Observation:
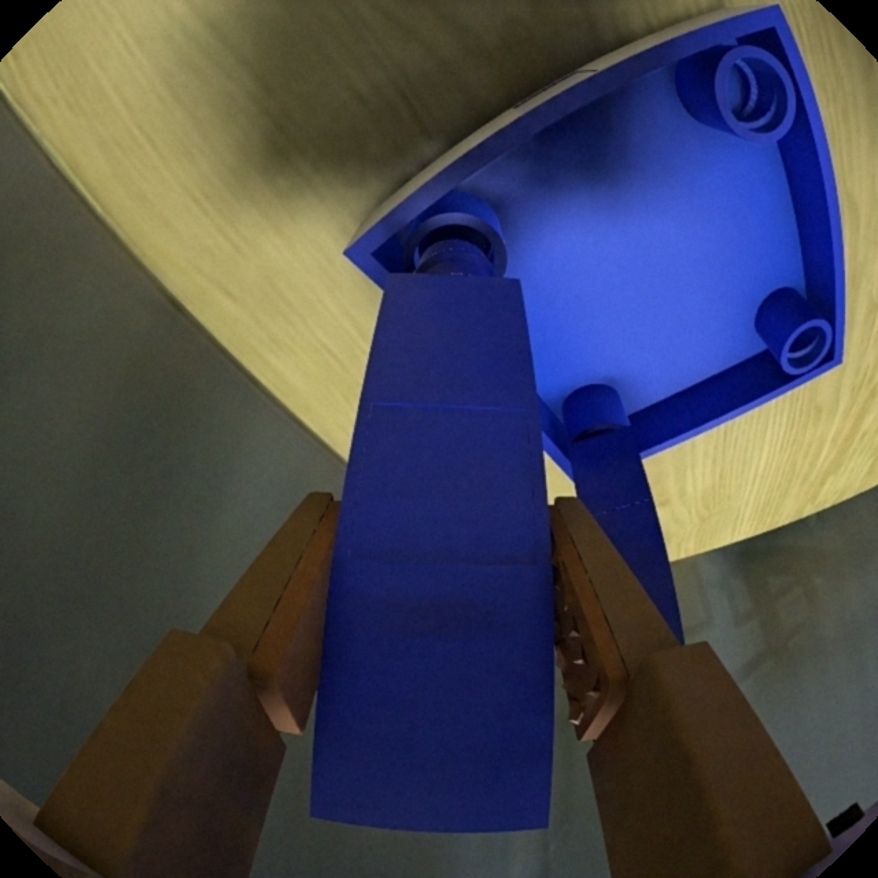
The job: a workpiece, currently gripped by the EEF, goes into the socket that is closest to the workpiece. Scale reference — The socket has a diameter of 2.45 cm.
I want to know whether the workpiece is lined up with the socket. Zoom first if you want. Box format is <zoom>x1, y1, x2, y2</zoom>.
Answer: <zoom>260, 110, 640, 490</zoom>
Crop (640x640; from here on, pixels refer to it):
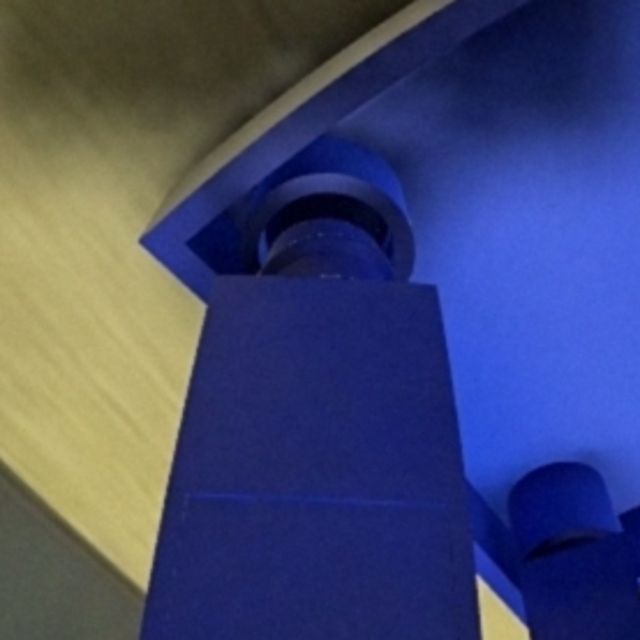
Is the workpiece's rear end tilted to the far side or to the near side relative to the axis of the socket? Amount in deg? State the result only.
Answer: 8° to the far side
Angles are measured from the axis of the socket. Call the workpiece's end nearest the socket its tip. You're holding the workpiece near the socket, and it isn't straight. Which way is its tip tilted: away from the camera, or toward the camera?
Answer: toward
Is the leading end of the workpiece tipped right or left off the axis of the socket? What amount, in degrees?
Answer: 0°
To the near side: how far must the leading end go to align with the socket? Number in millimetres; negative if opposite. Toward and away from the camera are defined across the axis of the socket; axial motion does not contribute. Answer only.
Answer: 0
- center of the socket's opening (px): [327, 254]
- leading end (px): [324, 266]
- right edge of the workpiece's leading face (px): [384, 268]
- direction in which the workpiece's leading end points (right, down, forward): [0.05, -0.85, 0.53]
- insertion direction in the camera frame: [0.04, -0.77, 0.64]
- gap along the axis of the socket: 5 mm
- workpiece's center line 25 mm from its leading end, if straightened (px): [322, 340]
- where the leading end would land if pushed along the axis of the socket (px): [325, 253]
